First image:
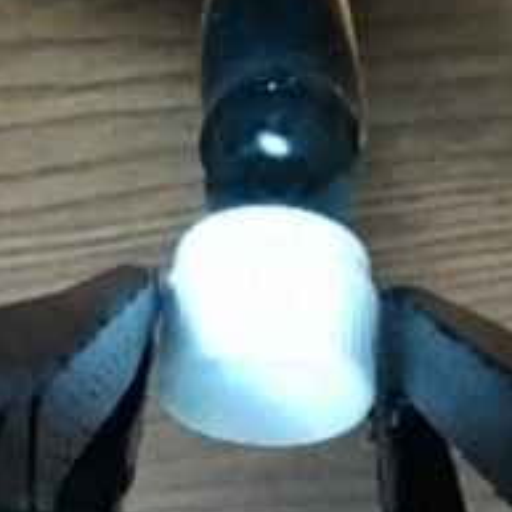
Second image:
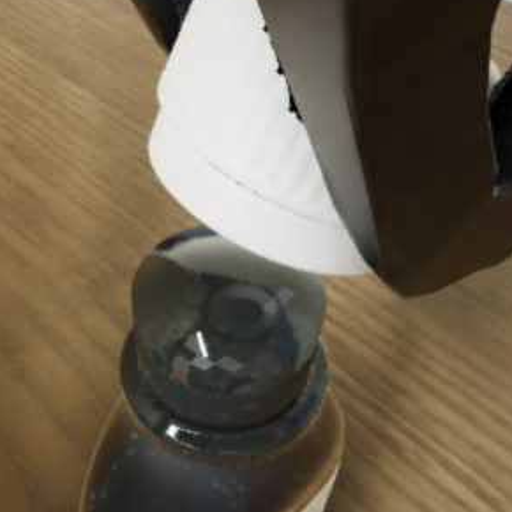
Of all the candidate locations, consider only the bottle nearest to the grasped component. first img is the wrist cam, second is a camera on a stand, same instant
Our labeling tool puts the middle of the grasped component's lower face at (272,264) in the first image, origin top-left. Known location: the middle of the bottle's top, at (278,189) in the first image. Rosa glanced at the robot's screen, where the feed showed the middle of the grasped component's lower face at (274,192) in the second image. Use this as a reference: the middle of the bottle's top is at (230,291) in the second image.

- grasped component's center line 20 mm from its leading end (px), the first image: (264,393)
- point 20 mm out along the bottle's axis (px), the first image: (274,258)
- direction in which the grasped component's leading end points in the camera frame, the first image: [0.04, -0.68, 0.73]
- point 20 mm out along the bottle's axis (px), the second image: (238,161)
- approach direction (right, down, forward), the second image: [-0.07, 0.62, 0.78]
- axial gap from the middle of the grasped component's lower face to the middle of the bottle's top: 14.0 mm
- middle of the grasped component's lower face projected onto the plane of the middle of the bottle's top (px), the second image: (263,277)
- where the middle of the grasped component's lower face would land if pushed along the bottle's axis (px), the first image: (275,215)

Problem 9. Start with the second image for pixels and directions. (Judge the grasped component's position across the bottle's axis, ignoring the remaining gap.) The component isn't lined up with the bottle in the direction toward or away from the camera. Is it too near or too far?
Too far

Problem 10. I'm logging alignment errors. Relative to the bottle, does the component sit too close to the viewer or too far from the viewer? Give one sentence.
It sits too far from the viewer.

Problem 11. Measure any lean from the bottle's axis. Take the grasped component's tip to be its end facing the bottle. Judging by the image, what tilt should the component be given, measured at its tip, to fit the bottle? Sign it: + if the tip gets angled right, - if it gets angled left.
18.3°

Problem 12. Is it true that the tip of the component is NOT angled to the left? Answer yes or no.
no

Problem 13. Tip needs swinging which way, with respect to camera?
Away from the camera.

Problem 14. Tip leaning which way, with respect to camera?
Toward the camera.

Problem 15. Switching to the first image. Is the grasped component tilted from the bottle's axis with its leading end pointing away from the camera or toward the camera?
toward
